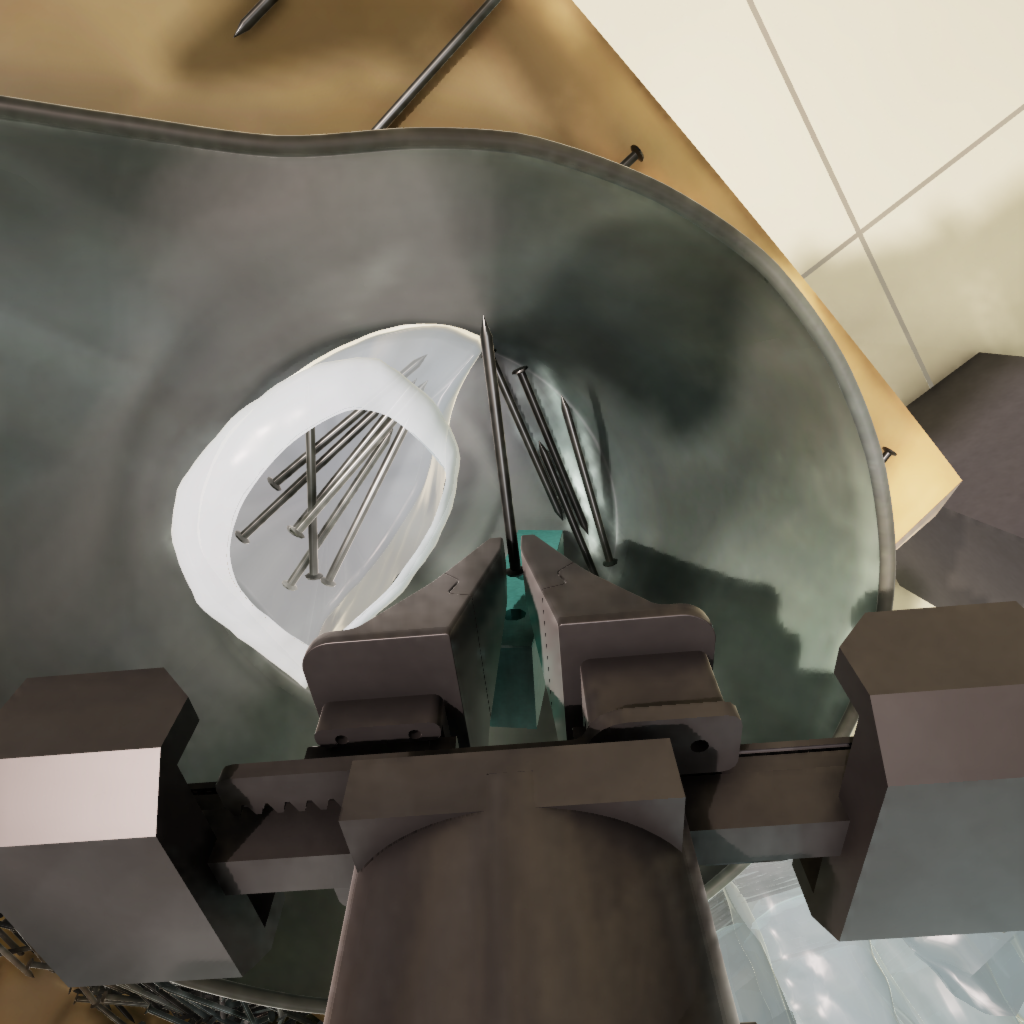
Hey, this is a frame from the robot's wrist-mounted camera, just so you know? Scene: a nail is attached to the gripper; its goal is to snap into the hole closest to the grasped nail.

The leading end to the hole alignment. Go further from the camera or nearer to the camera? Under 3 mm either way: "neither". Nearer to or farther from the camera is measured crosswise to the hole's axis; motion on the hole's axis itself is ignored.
neither
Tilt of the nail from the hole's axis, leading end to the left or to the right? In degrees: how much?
3 degrees right
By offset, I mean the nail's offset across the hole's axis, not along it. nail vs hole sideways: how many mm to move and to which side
2 mm, left
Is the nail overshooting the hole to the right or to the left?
right
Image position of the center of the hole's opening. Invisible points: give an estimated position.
(513, 614)
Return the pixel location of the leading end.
(516, 573)
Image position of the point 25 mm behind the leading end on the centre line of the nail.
(506, 494)
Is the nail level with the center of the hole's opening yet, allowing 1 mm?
no
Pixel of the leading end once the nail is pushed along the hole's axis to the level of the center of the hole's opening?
(518, 611)
